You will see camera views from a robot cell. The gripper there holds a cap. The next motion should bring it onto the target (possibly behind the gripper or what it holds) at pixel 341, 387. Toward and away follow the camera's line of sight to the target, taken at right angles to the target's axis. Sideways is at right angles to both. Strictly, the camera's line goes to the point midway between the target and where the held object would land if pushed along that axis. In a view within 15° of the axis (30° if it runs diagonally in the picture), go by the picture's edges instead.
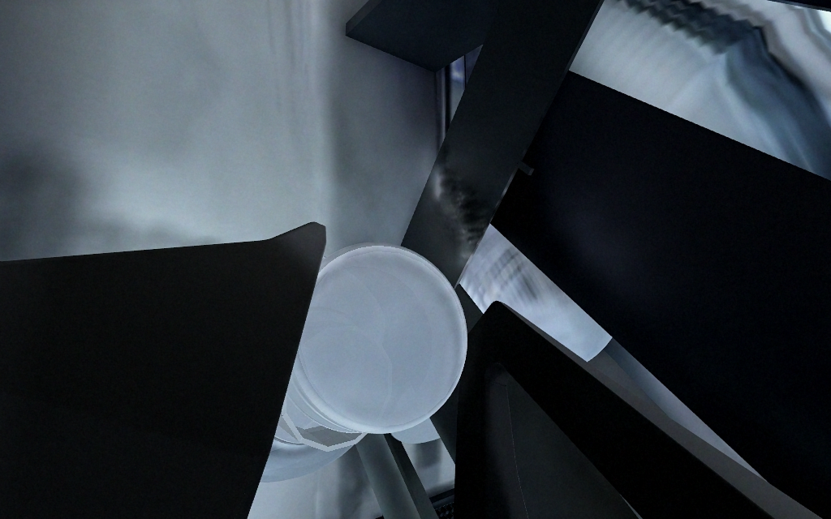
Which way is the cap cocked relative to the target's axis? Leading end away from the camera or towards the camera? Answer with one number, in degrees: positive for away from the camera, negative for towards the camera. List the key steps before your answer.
Leading end at (362, 340)
20 mm back along its center line: (391, 333)
If it were straight, that would be at (409, 352)
The difference has a component of 20.9 px towards the camera
At about 3.98 px/mm, that's 20.9 / 3.98 = 5.3 mm
Its back end leans asin(5.3 / 20) = 15° that way, so its leading end points away from the camera
Answer: +15

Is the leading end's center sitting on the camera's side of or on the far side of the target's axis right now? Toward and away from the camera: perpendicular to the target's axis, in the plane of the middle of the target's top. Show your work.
Leading end at (362, 340), target at (341, 387)
Gap along the axis ≈ 23.0 mm
Pushed straight on, it lands at (324, 331)
Its miss has a component of 35.9 px towards the camera
Scale that way ≈ 3.08 px/mm
Offset = 35.9 / 3.08 = 11.7 mm
Answer: Camera's side

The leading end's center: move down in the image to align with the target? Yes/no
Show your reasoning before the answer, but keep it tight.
Leading end at (362, 340), target at (341, 387)
Gap along the axis ≈ 23.0 mm
Pushed straight on, it lands at (324, 331)
Its miss has a component of 46.8 px up in the image
Scale that way ≈ 3.57 px/mm
Offset = 46.8 / 3.57 = 13.1 mm
Answer: Yes

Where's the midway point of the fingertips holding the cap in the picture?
(400, 287)

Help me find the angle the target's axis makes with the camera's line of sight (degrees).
29

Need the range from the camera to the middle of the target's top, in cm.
13.8 cm

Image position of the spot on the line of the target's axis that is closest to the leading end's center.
(381, 405)
